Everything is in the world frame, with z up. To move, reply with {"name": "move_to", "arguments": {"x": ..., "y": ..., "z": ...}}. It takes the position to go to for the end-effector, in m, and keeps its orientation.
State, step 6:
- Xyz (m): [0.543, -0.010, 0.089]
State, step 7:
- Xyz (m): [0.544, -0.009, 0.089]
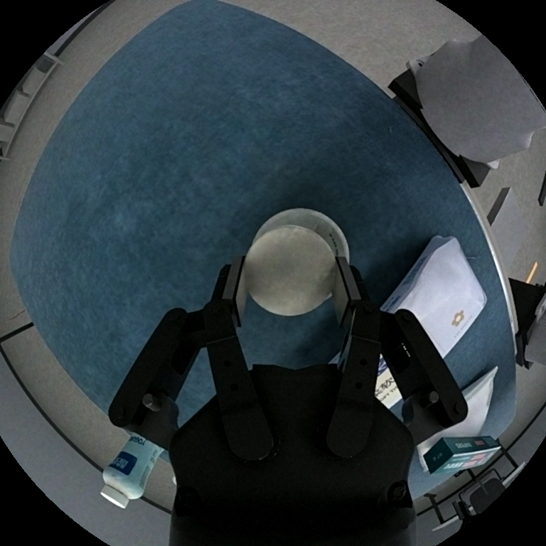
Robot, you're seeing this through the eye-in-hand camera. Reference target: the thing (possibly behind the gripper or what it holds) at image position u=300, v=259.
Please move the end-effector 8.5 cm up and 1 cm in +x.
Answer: {"name": "move_to", "arguments": {"x": 0.554, "y": -0.009, "z": 0.174}}
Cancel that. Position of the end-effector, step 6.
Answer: [0.543, -0.010, 0.089]
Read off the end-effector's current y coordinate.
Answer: -0.009 m
